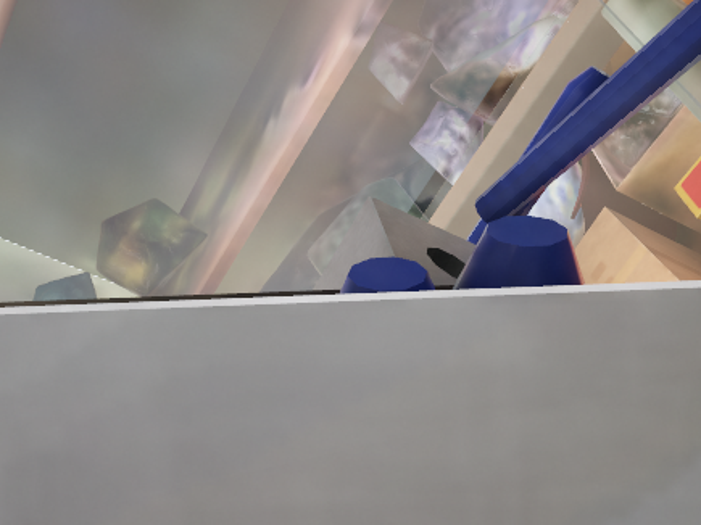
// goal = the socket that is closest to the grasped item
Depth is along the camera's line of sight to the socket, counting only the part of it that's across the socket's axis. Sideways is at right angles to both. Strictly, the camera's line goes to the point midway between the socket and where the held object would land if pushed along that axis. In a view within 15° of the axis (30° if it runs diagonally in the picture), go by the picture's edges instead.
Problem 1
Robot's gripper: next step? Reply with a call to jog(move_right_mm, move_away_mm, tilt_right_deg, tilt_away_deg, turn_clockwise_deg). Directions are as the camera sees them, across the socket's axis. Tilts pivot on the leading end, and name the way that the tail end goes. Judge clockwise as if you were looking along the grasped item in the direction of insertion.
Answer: jog(-0.1, -4.5, -13, 18, 0)

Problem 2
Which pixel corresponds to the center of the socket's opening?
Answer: (452, 265)

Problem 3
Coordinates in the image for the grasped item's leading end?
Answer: (488, 212)

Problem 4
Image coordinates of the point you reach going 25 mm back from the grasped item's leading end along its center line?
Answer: (570, 141)

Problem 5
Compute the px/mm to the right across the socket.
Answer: 4.4

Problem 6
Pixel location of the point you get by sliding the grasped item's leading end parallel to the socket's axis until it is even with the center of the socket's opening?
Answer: (455, 260)
